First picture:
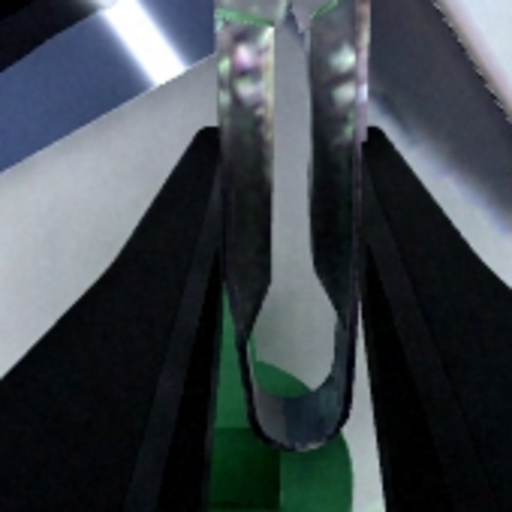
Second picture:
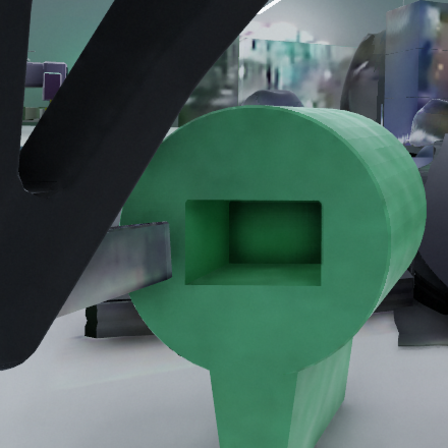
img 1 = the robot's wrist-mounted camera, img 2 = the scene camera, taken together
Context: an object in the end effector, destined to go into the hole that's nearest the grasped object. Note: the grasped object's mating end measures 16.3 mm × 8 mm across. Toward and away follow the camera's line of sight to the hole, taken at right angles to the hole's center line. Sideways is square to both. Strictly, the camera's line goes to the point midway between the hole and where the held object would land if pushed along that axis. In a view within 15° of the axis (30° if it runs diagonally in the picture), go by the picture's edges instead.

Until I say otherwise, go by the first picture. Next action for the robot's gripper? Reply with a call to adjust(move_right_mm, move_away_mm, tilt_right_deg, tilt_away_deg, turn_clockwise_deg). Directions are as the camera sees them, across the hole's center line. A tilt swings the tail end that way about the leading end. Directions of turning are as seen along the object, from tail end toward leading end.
adjust(-13.7, 0.7, 1, 5, 6)

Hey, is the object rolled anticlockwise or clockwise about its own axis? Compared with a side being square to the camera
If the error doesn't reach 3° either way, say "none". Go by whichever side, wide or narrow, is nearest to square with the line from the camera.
Anticlockwise
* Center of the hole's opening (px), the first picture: (208, 466)
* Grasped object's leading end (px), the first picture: (297, 427)
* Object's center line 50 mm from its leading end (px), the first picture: (295, 148)
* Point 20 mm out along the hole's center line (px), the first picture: (206, 358)
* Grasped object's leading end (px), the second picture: (141, 250)
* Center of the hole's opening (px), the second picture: (253, 242)
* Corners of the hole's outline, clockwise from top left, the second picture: (185, 199), (321, 200), (321, 286), (184, 284)
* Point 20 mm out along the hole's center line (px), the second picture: (187, 272)
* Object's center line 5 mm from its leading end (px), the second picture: (120, 254)
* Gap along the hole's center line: 7.6 mm
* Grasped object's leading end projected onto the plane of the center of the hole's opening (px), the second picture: (169, 240)
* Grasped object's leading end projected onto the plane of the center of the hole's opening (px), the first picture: (296, 467)
